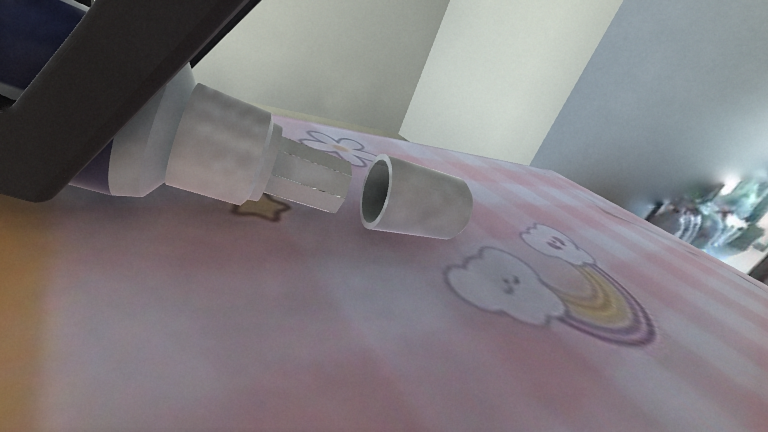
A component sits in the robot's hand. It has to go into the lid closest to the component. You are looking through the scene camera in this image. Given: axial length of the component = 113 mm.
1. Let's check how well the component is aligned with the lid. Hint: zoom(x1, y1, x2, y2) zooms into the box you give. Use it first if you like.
zoom(70, 0, 430, 360)
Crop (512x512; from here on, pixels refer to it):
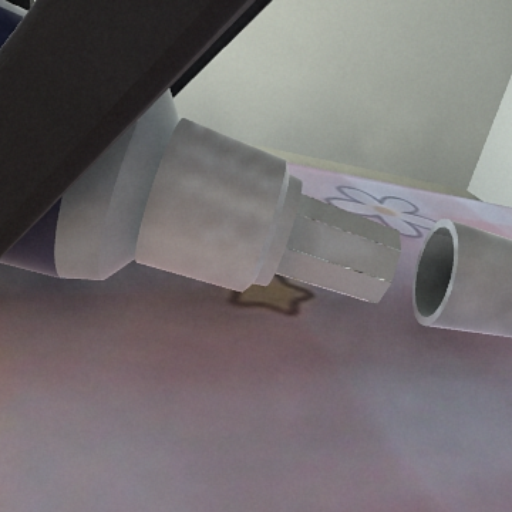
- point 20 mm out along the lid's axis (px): (313, 244)
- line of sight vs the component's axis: 72°

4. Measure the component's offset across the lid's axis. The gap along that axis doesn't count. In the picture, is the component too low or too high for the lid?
It's too low in the picture.

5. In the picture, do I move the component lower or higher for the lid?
Move it higher in the picture.
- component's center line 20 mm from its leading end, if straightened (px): (264, 240)
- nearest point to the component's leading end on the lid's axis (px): (396, 263)

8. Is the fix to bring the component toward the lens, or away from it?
Toward the lens, 7.0 mm.

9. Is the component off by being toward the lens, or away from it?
Away from the lens, 7.0 mm.
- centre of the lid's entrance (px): (433, 271)
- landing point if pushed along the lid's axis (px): (418, 274)
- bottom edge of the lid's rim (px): (423, 317)
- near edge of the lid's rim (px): (451, 275)
